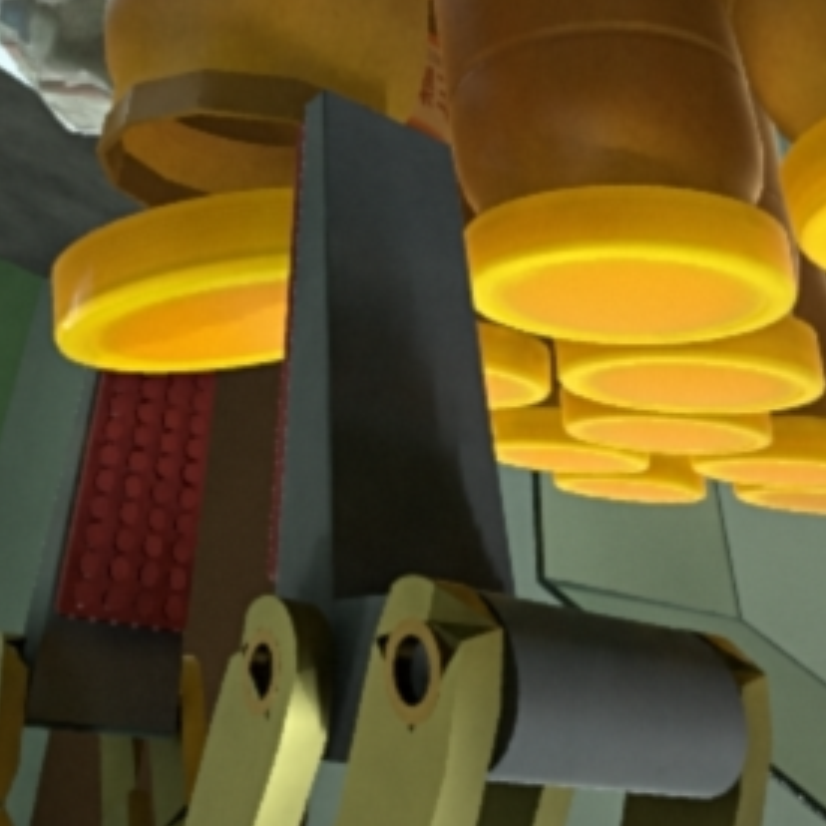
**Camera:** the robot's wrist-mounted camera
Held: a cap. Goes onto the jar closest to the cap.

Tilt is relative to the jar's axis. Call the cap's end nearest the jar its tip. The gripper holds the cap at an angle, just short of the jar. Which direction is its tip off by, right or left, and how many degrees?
Left, 15.1 degrees

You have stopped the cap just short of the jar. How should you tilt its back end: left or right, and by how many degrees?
Left, 15.1°
